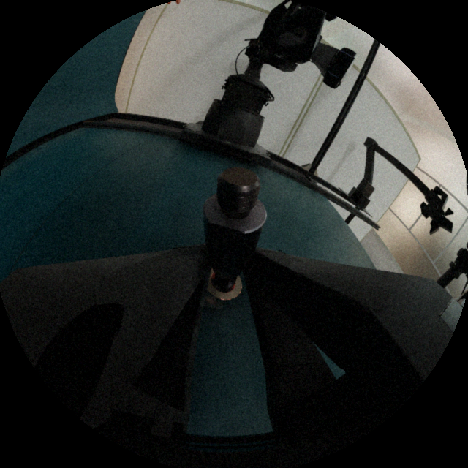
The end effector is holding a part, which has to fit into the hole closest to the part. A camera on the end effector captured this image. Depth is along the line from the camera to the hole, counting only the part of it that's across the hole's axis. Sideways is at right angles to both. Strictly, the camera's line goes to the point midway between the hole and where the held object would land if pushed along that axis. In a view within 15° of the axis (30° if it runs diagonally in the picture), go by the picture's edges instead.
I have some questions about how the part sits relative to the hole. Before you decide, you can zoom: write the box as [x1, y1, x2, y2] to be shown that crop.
[190, 210, 300, 320]
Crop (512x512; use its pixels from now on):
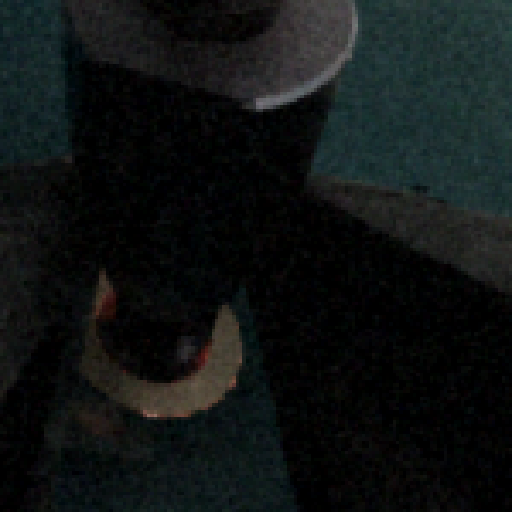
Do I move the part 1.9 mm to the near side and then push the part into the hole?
Not yet. That move goes the wrong way. Tilt the part's top 10° right and 15° to the far side, pivoting on its leading end. Shift the part 1.9 mm to the far side. Then push it straight in.
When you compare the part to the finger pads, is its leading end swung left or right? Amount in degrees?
1° left
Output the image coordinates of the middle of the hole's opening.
(154, 330)
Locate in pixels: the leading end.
(165, 327)
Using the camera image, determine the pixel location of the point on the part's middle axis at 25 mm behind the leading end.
(179, 226)
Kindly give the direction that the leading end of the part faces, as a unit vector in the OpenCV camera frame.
[-0.10, 0.63, 0.77]
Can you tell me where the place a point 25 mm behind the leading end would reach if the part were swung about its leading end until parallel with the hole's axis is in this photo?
(246, 204)
